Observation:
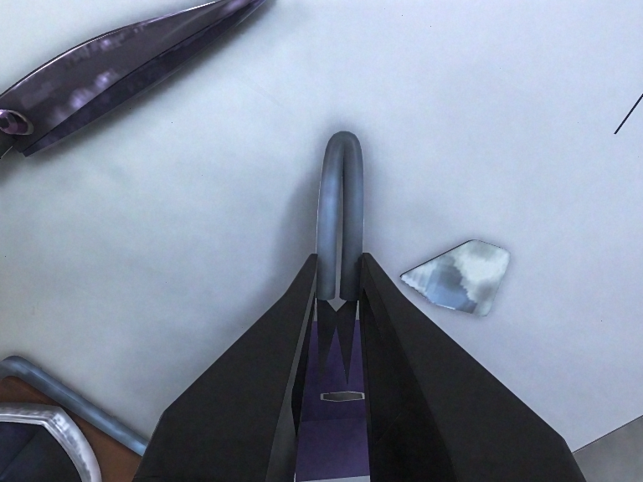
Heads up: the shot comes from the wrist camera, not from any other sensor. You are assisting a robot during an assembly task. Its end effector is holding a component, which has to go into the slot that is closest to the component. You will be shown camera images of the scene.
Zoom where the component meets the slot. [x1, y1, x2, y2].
[250, 290, 400, 440]
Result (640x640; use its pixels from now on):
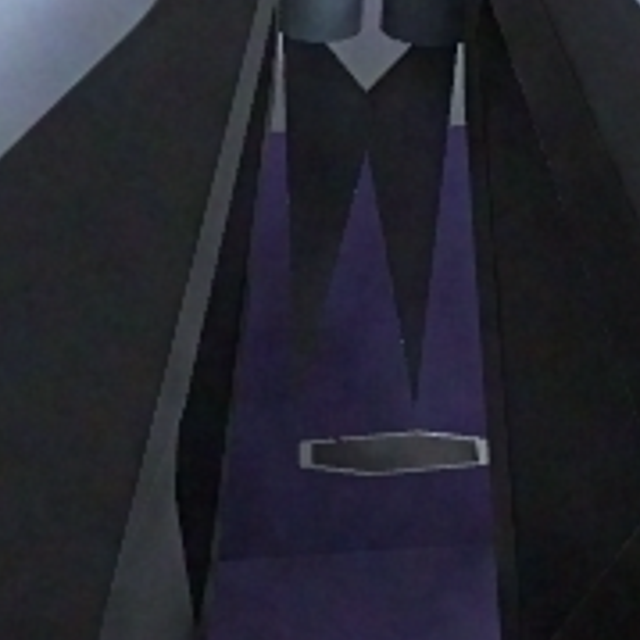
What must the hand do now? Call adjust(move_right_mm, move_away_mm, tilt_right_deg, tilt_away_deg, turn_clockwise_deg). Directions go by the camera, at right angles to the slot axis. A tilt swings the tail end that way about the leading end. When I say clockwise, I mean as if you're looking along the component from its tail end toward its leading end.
adjust(4.5, -2.0, 1, -16, 0)
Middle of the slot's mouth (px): (394, 452)
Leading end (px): (354, 411)
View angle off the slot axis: 37.3°
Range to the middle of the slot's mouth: 13.4 cm
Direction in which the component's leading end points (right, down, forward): [-0.04, 0.99, 0.09]
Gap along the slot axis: 2.6 mm
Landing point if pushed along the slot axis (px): (353, 429)
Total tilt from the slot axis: 16.0°
